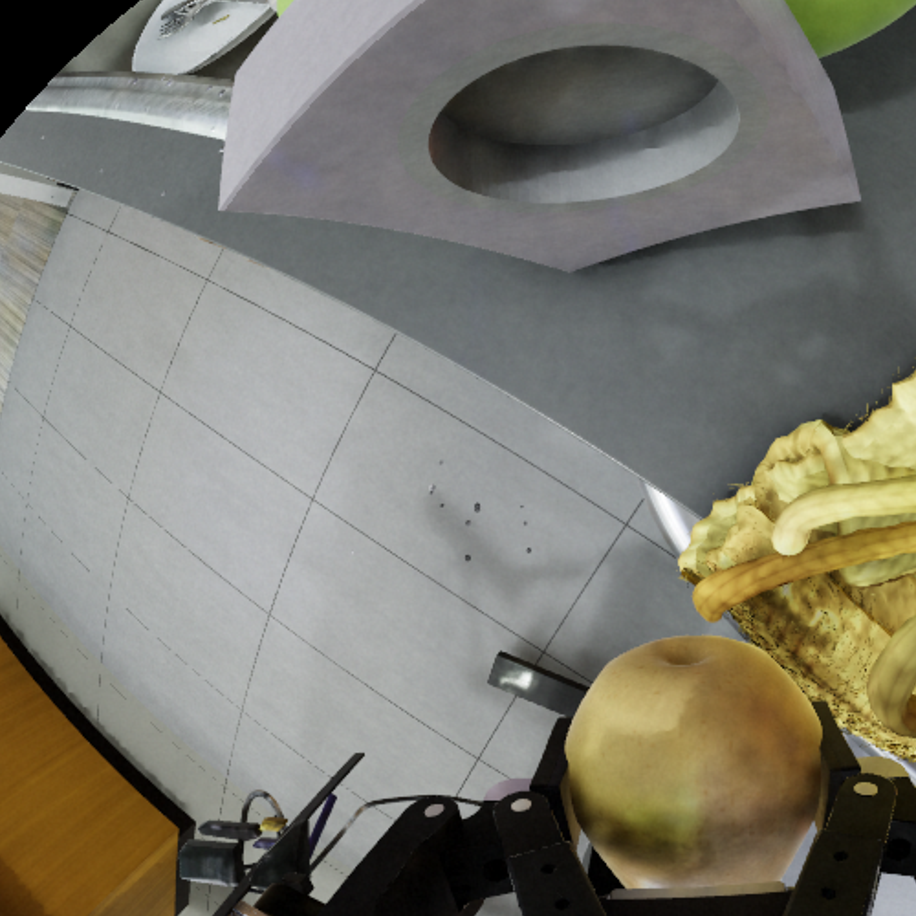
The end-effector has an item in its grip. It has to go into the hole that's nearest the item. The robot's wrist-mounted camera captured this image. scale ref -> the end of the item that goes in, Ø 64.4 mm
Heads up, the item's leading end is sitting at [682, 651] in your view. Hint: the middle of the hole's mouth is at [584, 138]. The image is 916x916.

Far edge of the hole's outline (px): [596, 199]
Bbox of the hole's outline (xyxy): [428, 46, 738, 202]
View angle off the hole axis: 57°
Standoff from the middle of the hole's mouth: 119.5 mm
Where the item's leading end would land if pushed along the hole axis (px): [625, 161]
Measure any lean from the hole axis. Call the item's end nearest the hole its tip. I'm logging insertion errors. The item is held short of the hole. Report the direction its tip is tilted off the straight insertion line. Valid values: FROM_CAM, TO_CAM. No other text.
TO_CAM
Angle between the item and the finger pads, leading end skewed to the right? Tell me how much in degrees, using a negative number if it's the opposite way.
-2
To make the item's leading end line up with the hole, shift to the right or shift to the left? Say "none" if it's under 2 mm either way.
Left
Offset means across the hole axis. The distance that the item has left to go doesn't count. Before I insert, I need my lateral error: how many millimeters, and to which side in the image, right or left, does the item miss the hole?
8.2 mm, right
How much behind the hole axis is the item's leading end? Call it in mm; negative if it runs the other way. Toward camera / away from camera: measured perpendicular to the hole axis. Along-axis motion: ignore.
13.0
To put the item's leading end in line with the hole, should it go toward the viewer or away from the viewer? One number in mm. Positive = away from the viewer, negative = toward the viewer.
-13.0
